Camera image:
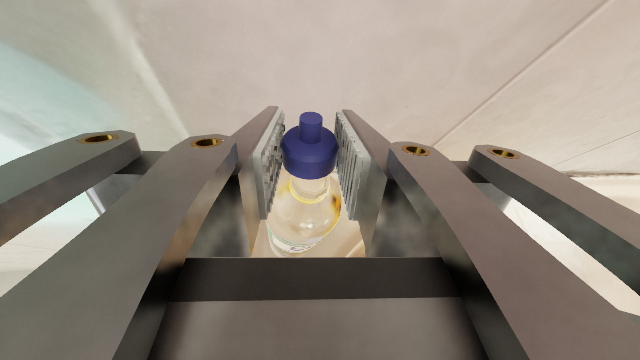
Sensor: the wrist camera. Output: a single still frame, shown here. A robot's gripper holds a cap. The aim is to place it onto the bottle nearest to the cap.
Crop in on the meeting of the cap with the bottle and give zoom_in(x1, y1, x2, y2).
zoom_in(220, 70, 360, 210)
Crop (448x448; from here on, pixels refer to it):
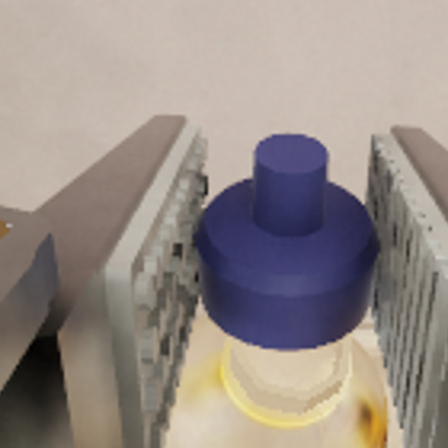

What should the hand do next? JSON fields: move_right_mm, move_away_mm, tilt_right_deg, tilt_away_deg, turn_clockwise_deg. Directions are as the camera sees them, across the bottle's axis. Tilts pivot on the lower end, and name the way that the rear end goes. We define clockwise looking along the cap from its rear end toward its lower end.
{"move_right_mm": 3.6, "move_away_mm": -2.3, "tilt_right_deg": 10, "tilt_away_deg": -15, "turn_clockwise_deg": 0}

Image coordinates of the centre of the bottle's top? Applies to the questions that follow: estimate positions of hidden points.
[294, 342]

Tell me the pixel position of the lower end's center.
[286, 287]

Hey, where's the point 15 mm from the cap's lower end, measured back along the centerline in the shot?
[289, 201]

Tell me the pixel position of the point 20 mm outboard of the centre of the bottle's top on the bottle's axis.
[316, 277]

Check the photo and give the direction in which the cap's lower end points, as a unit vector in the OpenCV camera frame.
[-0.06, 0.67, 0.74]

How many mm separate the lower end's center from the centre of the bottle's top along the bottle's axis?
11.5 mm

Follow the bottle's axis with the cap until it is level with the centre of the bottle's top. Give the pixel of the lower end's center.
[276, 323]

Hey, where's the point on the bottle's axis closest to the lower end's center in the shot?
[306, 307]
